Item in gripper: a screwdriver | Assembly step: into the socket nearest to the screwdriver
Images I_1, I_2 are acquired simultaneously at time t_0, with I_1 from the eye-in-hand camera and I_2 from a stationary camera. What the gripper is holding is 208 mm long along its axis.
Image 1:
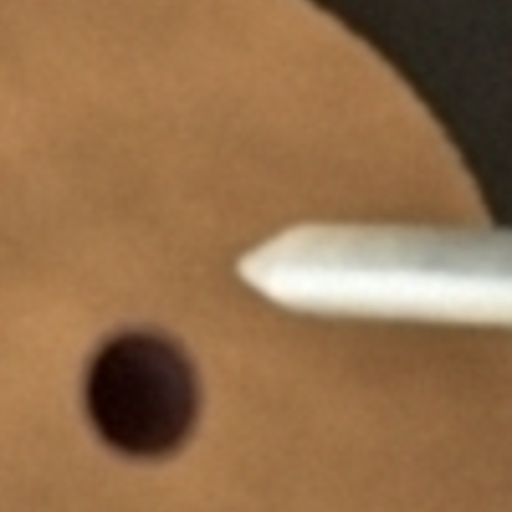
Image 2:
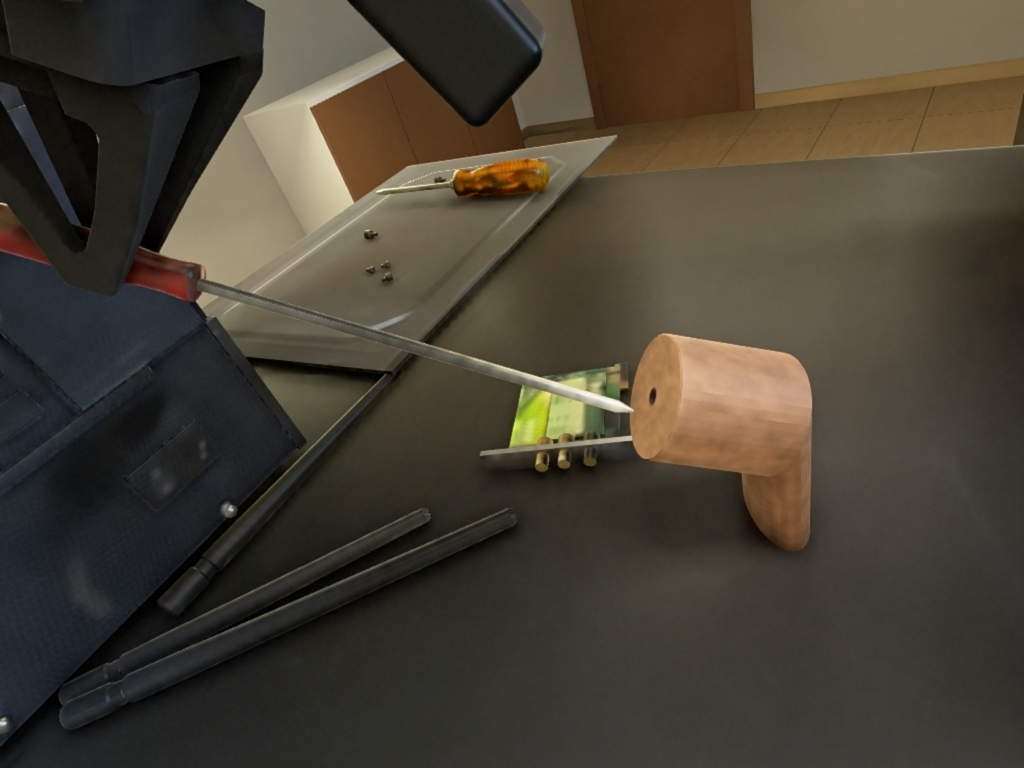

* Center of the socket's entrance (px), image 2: [652, 396]
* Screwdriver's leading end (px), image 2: [633, 411]

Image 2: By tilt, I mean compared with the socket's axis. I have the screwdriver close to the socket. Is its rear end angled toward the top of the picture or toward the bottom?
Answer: Top

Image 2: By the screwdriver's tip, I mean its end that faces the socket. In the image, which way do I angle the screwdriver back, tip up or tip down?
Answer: Tip up
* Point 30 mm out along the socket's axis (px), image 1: [476, 322]
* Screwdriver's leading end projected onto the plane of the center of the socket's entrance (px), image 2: [649, 413]
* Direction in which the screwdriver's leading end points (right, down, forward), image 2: [0.95, 0.28, 0.11]
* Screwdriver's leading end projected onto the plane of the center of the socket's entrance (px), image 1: [188, 281]

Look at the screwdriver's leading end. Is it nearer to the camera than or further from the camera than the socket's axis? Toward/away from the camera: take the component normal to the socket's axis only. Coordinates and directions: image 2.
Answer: Further
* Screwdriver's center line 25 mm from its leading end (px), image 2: [564, 390]
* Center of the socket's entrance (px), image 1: [141, 394]
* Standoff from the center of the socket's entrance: 5.6 mm
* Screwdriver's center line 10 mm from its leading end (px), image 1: [352, 271]

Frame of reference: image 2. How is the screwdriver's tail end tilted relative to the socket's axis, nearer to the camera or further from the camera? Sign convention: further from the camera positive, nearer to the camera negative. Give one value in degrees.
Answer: 1

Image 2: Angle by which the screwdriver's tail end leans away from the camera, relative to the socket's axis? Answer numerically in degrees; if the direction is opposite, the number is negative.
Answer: 1
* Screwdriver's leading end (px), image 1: [247, 267]
